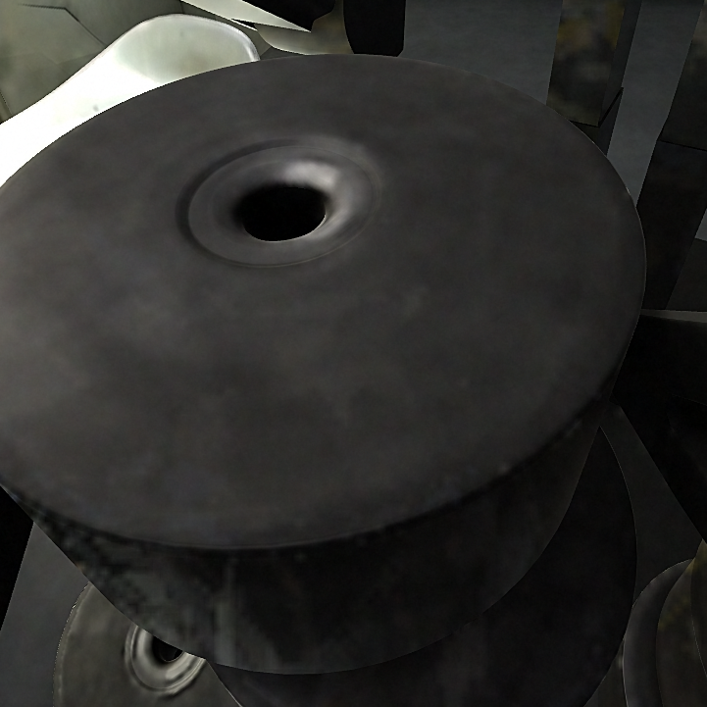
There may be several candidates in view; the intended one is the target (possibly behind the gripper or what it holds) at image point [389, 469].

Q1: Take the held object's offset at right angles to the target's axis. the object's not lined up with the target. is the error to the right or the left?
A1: to the left

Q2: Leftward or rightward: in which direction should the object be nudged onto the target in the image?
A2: Rightward

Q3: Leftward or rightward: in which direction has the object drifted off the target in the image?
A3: Leftward

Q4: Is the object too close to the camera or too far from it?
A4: Too far
